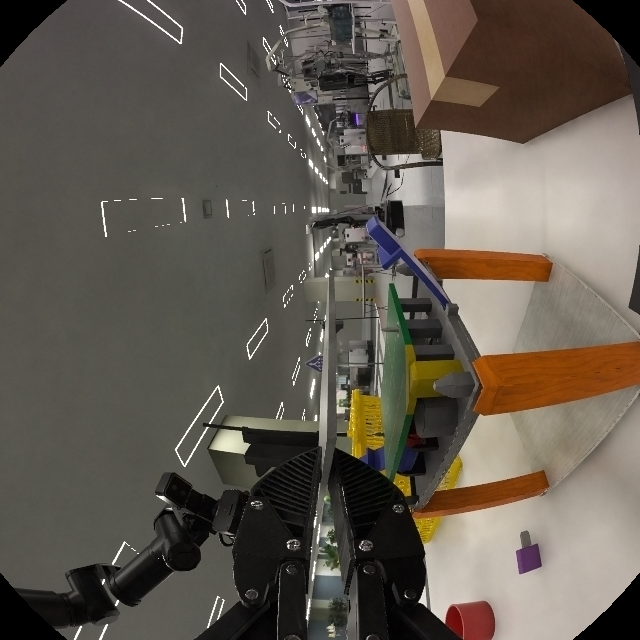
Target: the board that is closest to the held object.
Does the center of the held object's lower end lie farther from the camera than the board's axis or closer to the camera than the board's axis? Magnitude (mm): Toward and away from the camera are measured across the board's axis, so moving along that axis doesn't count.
Unclear from this view: probably between 14.0 mm closer and 10.0 mm farther. I'd look again from closer, or from another side.
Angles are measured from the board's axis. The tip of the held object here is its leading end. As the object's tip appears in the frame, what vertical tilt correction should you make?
Tip tilted up
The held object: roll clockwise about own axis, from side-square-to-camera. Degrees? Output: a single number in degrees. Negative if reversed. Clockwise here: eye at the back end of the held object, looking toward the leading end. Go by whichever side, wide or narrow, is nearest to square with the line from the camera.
-34
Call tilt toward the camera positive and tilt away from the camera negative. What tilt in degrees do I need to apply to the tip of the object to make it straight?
+8°
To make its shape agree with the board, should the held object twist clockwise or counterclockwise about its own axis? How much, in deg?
5 deg counterclockwise
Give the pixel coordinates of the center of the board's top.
x=390, y=392
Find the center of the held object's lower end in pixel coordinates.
x=327, y=404
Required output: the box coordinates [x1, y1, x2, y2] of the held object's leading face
[320, 269, 336, 514]
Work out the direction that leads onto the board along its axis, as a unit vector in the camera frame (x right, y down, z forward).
[0.99, -0.02, -0.12]
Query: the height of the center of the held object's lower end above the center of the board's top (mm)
45.6
